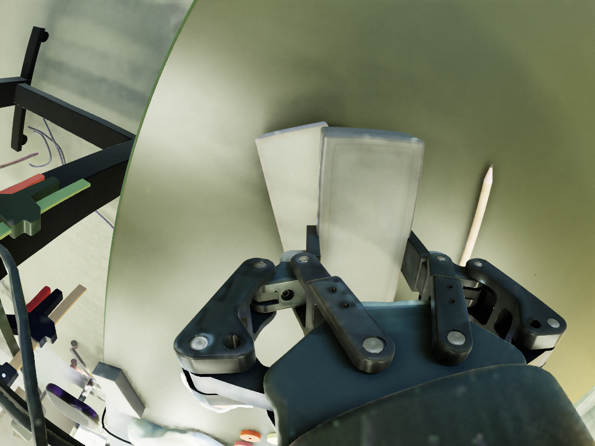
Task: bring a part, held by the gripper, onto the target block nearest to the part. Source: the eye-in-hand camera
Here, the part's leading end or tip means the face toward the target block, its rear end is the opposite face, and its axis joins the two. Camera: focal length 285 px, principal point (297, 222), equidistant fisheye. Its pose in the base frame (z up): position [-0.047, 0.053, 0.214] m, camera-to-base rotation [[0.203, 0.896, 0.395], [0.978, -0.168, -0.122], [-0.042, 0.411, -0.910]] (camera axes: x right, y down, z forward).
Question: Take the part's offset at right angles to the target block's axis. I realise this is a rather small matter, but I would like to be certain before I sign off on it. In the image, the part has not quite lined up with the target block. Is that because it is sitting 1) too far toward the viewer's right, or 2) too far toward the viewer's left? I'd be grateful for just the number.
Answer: 1
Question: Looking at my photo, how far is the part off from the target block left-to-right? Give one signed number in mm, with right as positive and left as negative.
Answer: +29.3 mm
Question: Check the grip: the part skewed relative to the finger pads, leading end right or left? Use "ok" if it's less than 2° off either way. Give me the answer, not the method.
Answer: ok
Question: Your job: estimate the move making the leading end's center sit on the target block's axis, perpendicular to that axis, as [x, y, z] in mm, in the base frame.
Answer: [-2.4, -29.2, 0.0]
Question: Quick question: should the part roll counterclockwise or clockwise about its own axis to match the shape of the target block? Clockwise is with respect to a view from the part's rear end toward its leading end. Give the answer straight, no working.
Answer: Counterclockwise
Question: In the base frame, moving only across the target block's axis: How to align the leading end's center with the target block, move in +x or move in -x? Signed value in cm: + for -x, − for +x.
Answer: 0.24
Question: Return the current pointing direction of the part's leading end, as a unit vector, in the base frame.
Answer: [-0.03, 0.01, -1.00]
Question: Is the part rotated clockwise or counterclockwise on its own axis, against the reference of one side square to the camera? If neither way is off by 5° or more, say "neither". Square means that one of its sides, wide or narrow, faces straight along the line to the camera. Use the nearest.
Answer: Clockwise
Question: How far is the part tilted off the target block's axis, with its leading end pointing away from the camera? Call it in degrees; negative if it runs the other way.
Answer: -2
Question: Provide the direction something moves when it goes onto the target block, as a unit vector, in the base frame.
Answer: [0.00, 0.00, -1.00]
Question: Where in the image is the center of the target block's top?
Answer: (309, 218)
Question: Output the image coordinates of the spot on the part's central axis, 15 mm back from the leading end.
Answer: (358, 240)
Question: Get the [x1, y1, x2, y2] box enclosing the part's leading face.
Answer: [311, 125, 406, 303]
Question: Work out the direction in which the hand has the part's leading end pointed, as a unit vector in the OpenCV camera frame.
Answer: [0.04, -0.44, 0.90]
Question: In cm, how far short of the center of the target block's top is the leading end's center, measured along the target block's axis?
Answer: 2.44 cm
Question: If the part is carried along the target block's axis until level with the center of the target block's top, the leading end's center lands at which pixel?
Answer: (350, 214)
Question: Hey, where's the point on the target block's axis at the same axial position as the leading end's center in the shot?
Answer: (309, 233)
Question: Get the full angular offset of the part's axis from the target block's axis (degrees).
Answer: 2
